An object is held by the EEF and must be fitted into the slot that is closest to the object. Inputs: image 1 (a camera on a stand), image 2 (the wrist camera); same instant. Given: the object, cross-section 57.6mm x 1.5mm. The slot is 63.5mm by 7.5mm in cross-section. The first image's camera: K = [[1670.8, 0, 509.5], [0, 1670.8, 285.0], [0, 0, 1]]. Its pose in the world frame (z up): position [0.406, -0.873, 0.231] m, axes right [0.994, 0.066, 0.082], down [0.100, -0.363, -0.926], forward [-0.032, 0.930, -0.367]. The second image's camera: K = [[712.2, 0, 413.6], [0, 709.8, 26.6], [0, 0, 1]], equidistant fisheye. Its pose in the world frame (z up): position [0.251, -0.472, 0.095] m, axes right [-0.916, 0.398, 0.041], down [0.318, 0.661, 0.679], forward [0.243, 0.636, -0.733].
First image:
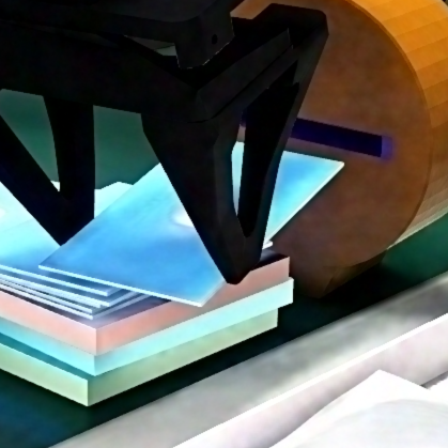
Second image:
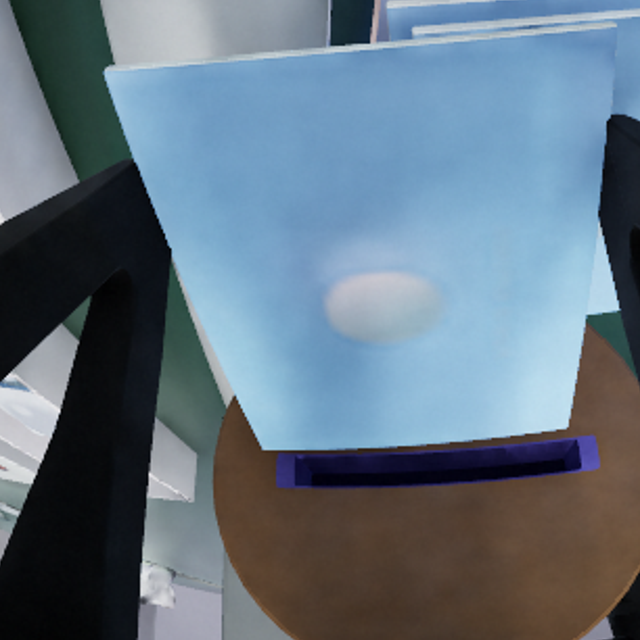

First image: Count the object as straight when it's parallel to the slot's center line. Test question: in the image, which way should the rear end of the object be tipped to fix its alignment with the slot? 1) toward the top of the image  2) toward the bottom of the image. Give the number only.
1
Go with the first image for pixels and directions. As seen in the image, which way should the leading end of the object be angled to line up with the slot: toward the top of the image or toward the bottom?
bottom
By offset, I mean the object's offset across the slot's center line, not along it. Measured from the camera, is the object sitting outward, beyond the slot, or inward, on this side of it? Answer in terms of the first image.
Inward
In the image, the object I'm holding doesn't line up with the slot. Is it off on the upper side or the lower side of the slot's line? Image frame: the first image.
lower
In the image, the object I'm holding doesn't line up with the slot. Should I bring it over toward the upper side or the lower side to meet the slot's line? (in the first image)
upper
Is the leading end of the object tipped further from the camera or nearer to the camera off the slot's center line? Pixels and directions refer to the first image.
Nearer
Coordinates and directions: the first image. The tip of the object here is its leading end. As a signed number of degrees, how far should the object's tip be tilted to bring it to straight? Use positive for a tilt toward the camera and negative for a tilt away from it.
-6°
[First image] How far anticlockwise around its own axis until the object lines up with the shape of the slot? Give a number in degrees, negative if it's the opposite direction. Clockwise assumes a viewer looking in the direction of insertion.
-1
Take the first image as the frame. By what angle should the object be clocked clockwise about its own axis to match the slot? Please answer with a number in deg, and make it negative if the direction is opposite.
1
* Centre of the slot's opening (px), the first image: (301, 129)
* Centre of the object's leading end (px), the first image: (268, 149)
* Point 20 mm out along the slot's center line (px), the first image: (270, 142)
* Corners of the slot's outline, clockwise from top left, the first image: (224, 102), (382, 136), (381, 157), (223, 122)
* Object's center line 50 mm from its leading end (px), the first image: (185, 224)
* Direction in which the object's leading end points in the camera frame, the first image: [0.40, -0.53, 0.75]
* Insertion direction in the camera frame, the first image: [0.42, -0.30, 0.86]
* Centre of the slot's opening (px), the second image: (437, 467)
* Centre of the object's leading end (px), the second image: (414, 442)
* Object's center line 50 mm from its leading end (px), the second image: (386, 274)
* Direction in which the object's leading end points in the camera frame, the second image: [0.08, 0.87, 0.48]
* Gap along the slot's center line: 27 mm
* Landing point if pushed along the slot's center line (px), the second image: (420, 469)
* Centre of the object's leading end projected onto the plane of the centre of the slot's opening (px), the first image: (310, 130)
